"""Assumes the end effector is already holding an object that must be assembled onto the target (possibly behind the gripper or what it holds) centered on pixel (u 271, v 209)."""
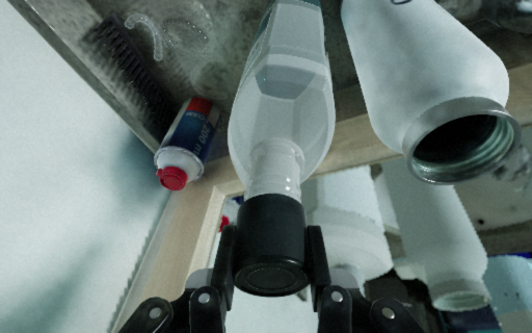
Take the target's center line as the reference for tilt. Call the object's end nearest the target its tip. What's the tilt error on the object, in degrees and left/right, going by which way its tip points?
4.2° left

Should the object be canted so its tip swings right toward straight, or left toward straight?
Right

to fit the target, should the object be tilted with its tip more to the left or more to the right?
right

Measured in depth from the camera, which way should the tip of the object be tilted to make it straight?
Toward the camera

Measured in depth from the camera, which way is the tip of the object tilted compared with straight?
Away from the camera
